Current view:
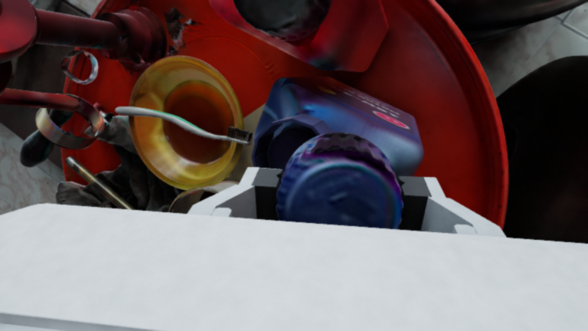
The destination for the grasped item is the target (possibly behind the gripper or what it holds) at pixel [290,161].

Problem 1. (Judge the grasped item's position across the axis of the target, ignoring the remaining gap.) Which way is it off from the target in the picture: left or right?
Right
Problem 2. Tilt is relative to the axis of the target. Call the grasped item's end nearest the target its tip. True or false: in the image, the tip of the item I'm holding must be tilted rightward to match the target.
True
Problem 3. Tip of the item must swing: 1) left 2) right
2
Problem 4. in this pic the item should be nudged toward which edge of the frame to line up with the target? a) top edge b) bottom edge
a
